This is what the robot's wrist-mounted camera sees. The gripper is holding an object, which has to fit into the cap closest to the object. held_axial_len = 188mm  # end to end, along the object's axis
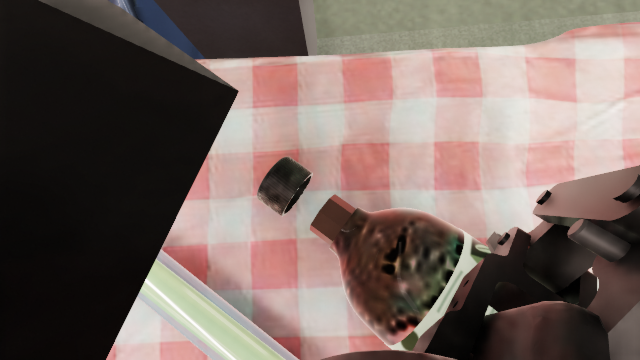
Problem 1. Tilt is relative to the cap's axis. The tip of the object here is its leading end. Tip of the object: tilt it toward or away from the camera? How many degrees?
Toward, 6.5°
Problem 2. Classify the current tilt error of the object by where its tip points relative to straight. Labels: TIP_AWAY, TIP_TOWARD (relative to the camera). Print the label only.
TIP_AWAY
